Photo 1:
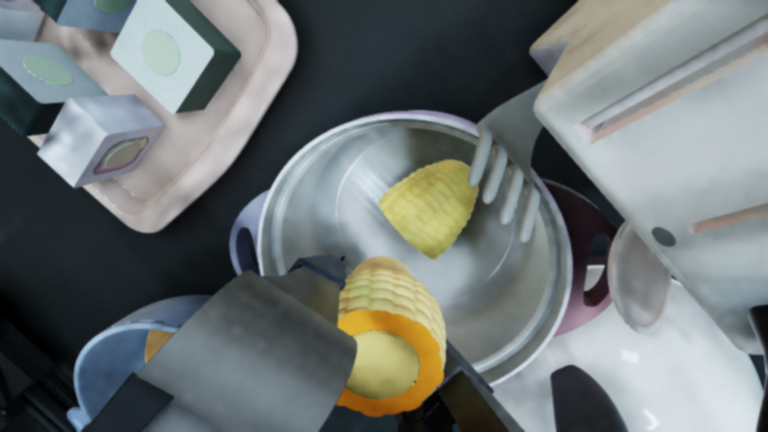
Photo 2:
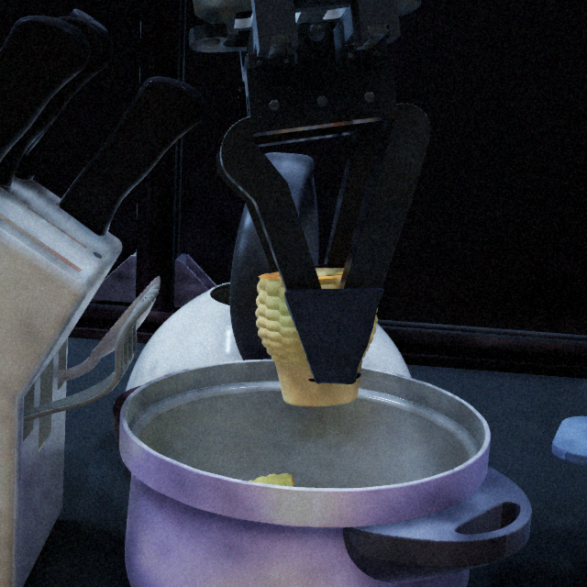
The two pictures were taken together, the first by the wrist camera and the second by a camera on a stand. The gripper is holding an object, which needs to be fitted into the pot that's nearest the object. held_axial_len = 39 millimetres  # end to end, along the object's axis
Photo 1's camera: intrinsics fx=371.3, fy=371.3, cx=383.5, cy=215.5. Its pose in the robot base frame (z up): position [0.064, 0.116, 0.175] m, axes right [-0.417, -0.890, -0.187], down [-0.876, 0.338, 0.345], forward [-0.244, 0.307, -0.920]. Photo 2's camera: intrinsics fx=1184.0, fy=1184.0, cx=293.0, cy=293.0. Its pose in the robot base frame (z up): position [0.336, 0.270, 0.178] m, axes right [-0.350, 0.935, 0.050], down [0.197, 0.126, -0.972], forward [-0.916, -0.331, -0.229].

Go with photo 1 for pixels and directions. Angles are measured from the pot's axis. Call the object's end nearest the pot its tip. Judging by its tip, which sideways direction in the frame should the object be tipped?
Right

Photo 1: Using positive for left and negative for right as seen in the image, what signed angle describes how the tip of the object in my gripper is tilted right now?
8.8°

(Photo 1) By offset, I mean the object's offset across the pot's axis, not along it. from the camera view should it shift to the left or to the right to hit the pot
to the right

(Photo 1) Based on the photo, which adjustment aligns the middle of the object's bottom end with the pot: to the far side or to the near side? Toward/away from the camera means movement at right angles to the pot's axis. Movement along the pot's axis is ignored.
Near side

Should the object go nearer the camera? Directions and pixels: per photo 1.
Yes
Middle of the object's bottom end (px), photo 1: (382, 284)
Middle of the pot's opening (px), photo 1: (402, 274)
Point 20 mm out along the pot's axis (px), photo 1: (393, 306)
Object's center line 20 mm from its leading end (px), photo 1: (380, 320)
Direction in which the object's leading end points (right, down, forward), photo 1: [0.03, -0.37, 0.93]
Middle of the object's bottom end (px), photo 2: (320, 399)
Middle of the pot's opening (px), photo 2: (305, 418)
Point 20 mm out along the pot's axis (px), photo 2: (308, 355)
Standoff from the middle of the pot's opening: 7.6 mm
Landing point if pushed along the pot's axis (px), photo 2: (319, 423)
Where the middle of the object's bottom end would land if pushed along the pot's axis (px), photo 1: (386, 273)

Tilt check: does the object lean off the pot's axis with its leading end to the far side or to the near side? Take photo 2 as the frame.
Near side
